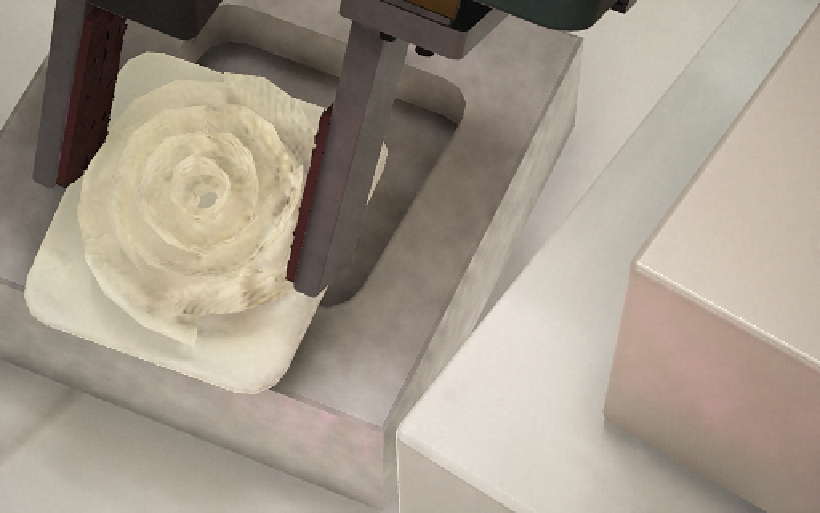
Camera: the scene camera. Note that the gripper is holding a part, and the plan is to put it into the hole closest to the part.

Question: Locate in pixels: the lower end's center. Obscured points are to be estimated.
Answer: (206,225)
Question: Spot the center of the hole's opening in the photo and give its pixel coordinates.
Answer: (281,154)
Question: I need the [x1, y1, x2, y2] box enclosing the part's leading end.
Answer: [14, 44, 399, 414]
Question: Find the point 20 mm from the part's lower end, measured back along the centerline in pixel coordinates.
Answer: (186,198)
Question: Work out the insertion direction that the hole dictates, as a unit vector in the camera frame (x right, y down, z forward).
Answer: [-0.02, 0.53, 0.85]
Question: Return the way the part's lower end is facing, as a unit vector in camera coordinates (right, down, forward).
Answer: [0.14, 0.28, 0.95]
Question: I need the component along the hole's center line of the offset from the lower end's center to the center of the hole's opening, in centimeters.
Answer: 1.62 cm
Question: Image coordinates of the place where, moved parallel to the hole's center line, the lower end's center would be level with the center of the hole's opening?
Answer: (209,266)
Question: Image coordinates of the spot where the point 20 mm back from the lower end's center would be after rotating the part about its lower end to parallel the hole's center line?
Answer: (203,173)
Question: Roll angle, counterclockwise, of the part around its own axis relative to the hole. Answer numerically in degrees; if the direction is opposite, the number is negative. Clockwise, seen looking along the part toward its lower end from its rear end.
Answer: 0
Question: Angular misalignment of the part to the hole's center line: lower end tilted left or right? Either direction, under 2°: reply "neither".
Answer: Right
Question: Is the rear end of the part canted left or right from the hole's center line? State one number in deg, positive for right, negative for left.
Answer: -10
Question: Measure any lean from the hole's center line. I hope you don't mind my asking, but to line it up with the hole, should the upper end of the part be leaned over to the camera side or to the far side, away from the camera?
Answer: Far side
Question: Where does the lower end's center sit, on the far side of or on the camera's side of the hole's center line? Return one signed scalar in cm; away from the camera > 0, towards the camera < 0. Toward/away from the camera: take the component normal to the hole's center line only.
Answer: -2.80
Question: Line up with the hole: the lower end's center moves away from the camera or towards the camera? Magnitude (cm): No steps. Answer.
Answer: Away, 2.80 cm
